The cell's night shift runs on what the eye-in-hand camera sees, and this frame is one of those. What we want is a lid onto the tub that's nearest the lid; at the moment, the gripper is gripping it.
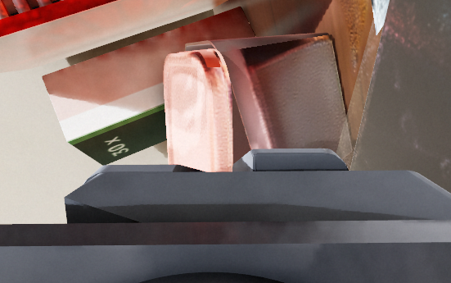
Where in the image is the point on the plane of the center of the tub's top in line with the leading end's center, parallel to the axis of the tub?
(228, 135)
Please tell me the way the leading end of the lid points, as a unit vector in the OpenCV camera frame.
[0.94, -0.10, 0.32]
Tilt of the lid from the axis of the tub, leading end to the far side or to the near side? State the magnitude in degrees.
far side, 10 deg
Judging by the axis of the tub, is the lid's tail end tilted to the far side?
no
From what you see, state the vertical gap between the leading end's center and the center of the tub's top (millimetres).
18.7 mm
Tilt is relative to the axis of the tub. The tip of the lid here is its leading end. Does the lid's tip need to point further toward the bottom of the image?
No
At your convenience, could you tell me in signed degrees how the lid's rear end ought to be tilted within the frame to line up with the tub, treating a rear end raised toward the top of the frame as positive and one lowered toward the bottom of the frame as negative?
-16°
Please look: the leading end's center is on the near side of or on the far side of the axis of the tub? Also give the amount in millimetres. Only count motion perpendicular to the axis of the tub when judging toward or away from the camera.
Hard to tell from this view: somewhere between 17.0 mm to the near side and 3.0 mm to the near side. A closer look or another angle would help.
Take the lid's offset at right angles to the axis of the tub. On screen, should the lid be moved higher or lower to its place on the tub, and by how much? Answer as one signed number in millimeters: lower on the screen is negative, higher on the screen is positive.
+7.5 mm
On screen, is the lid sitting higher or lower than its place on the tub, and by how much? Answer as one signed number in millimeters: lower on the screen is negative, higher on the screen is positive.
-7.5 mm
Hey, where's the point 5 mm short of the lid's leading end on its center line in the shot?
(190, 148)
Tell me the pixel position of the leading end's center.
(198, 147)
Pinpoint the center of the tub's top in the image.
(222, 124)
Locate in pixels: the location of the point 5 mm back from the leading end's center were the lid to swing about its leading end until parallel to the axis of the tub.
(190, 150)
